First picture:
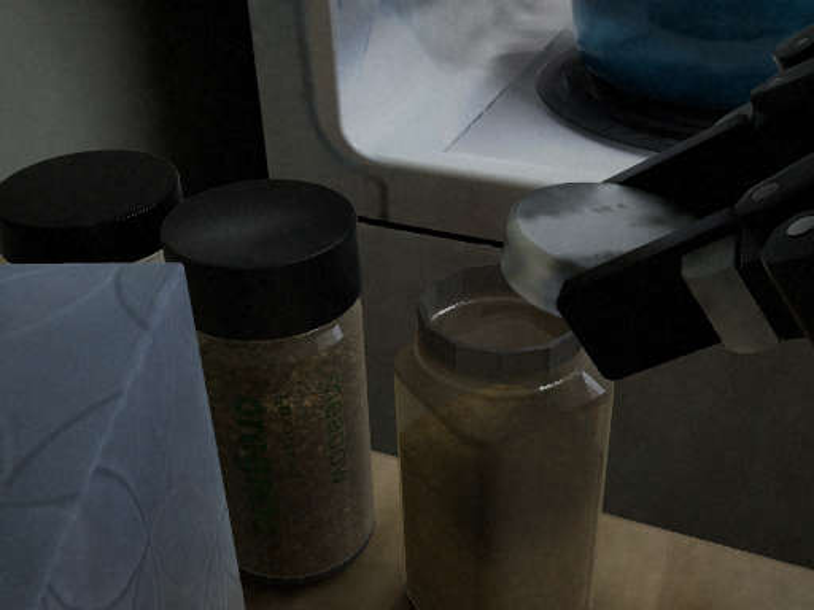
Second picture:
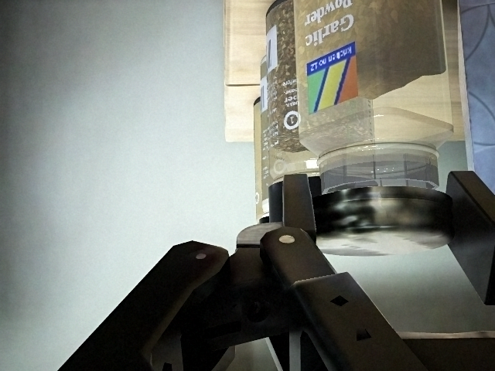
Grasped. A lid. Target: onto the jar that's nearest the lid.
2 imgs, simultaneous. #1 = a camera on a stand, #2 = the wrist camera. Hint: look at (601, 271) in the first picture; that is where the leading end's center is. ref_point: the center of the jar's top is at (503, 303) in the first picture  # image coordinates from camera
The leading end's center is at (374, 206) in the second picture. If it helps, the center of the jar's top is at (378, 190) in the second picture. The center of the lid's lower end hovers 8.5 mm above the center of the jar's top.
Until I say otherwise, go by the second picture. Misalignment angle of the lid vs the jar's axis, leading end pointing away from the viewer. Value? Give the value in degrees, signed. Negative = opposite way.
5
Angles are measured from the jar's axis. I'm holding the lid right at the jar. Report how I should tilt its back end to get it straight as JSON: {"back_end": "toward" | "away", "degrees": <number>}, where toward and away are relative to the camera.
{"back_end": "away", "degrees": 5}
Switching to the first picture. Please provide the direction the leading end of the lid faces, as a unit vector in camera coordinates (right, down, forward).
[-0.06, 0.83, 0.55]
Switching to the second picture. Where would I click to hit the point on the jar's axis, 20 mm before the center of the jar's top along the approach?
(382, 250)
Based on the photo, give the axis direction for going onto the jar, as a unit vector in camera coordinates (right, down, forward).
[-0.02, -0.98, 0.20]
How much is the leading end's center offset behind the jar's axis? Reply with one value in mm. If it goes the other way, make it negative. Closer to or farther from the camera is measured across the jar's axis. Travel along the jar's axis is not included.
-20.9
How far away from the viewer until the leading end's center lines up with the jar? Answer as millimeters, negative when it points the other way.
20.9
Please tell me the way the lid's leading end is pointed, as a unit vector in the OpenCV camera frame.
[0.00, -0.96, 0.28]
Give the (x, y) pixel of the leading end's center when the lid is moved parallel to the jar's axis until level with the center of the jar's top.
(372, 178)
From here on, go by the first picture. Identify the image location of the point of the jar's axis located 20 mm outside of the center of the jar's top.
(506, 223)
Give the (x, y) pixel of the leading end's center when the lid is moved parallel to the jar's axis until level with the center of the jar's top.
(598, 304)
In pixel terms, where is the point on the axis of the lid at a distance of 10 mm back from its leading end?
(609, 231)
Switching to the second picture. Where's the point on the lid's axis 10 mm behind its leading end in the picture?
(376, 239)
